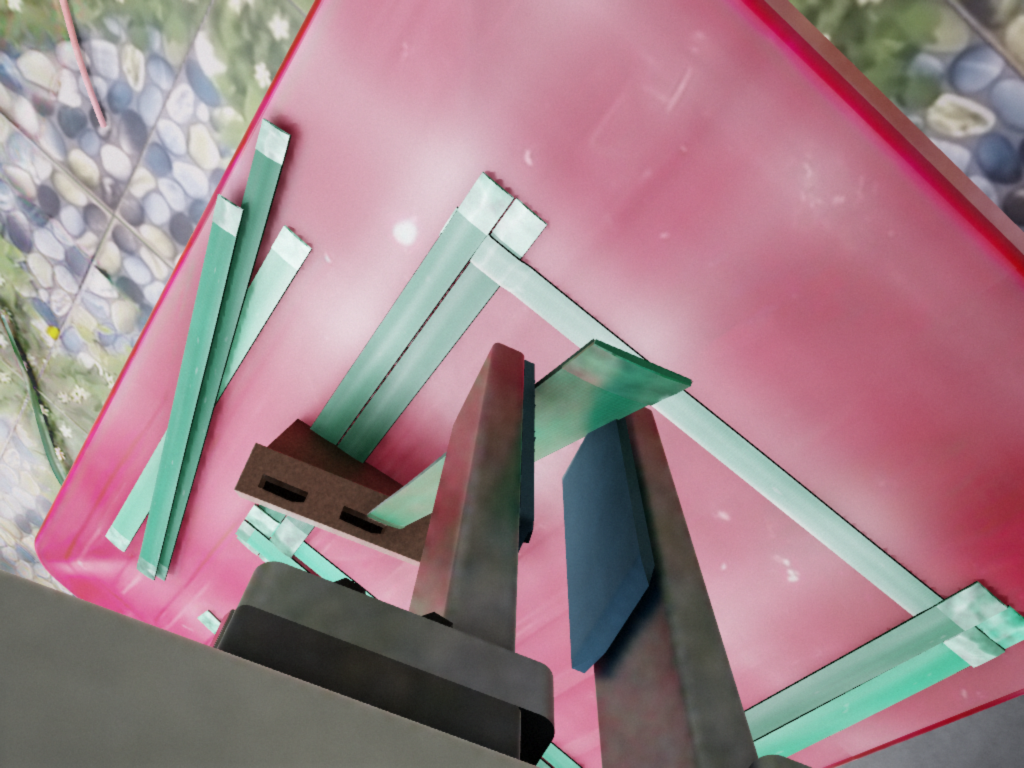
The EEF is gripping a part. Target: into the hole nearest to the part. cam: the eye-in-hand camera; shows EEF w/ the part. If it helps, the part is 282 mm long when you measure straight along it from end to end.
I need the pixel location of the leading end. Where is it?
(383, 522)

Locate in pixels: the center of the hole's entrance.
(363, 521)

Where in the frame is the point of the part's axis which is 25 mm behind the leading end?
(391, 517)

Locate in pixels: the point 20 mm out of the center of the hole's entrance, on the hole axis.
(366, 518)

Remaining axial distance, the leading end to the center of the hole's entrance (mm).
Hard to tell when looking along the axis: roughly 0 to 42 mm. A look from the side would help.

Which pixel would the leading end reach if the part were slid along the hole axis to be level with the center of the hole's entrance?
(382, 523)

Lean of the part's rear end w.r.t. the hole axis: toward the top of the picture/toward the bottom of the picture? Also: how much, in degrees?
1° up

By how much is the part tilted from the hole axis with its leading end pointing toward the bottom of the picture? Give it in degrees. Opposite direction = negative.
1
